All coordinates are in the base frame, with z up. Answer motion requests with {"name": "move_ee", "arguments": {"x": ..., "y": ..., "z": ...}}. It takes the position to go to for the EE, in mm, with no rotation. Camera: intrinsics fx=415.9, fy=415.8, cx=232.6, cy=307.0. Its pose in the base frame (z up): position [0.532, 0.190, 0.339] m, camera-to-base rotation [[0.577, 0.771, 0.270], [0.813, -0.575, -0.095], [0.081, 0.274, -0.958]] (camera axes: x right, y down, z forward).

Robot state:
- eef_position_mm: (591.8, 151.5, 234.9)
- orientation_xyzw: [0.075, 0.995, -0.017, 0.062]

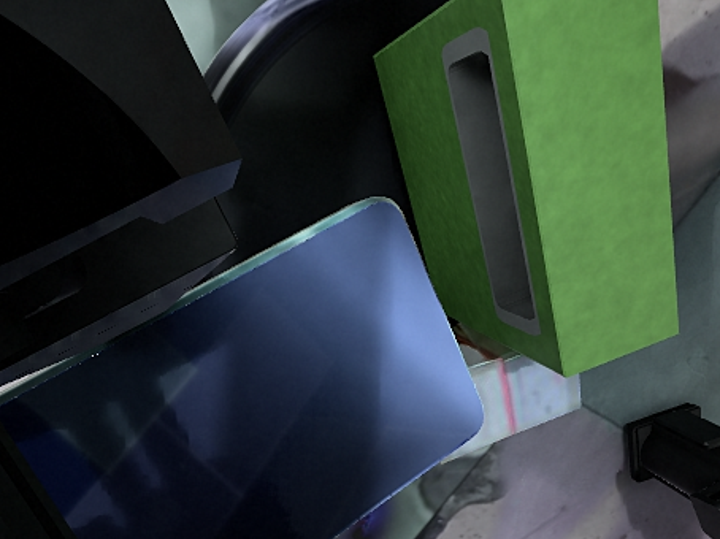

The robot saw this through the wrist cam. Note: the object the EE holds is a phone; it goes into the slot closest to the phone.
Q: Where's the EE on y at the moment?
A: 151.5
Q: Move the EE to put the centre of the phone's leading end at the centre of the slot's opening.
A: {"name": "move_ee", "arguments": {"x": 578.1, "y": 190.9, "z": 220.6}}
